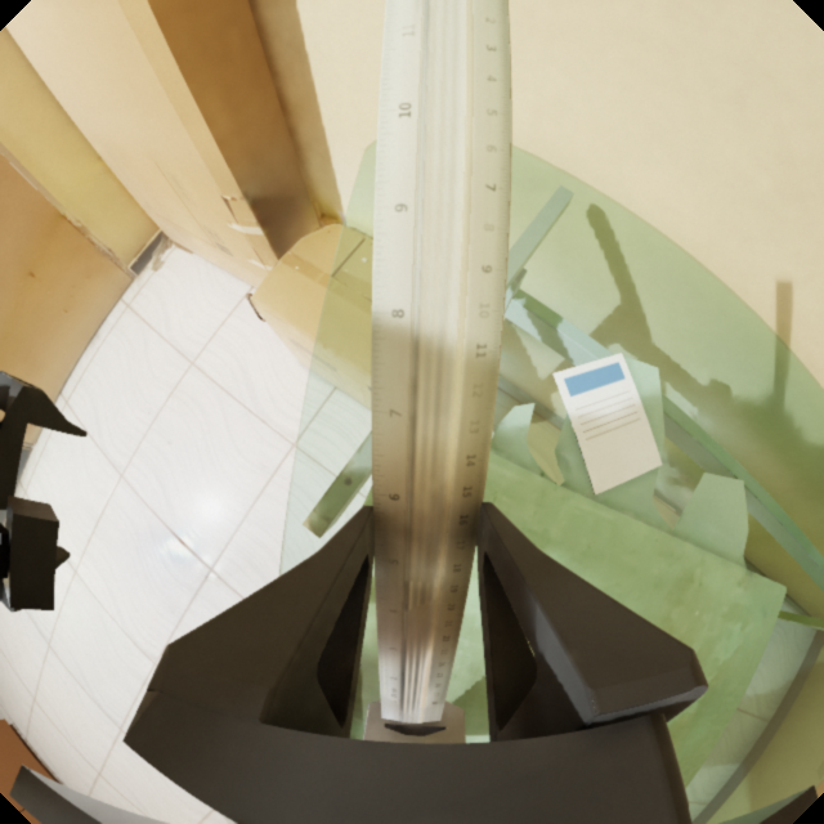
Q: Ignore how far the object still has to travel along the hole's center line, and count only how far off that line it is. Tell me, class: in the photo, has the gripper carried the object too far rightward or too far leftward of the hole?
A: It has carried it too far leftward.
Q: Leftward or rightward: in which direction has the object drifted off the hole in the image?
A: Leftward
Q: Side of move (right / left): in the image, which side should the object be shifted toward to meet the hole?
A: Right
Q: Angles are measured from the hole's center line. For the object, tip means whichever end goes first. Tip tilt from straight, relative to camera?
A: 2° away from the camera.
